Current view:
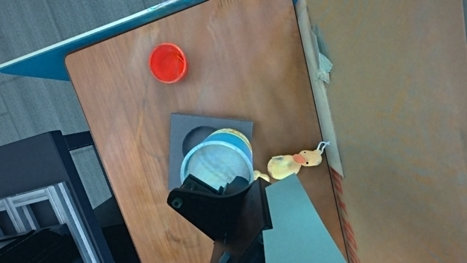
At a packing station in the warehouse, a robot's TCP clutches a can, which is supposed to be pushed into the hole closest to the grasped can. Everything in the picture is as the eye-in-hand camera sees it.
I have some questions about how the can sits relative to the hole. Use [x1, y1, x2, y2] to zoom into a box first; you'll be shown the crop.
[140, 70, 310, 240]
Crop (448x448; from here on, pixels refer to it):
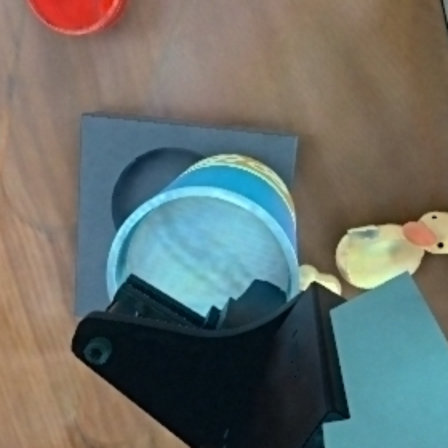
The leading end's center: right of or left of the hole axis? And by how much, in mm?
Right, 30.0 mm
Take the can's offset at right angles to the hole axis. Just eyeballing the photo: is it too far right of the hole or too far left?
It's too far right.
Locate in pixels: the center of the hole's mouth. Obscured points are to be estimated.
(173,210)
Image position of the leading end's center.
(230,218)
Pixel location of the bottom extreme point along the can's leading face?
(230,280)
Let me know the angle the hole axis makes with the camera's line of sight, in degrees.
20°
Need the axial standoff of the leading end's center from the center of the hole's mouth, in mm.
5.3 mm
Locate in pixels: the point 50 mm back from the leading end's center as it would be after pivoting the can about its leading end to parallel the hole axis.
(214,254)
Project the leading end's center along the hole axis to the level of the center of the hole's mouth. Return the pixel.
(231,215)
